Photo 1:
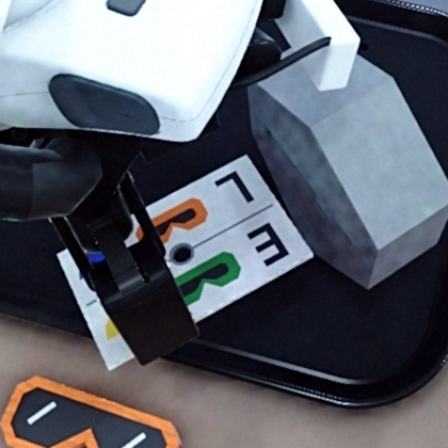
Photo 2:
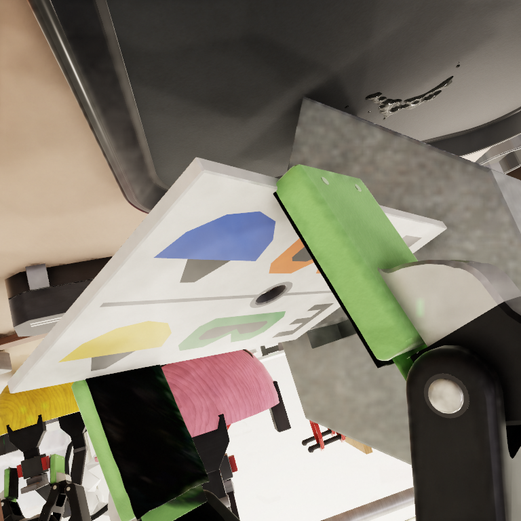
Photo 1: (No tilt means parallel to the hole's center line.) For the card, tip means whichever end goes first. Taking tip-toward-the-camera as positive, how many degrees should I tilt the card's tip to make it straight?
-2.7 degrees
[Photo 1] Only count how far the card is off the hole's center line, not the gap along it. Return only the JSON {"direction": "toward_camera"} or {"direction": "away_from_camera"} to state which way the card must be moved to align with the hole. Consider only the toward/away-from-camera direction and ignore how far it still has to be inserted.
{"direction": "toward_camera"}
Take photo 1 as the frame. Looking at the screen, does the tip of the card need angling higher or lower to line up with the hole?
Higher
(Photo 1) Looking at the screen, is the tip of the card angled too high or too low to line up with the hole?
Too low
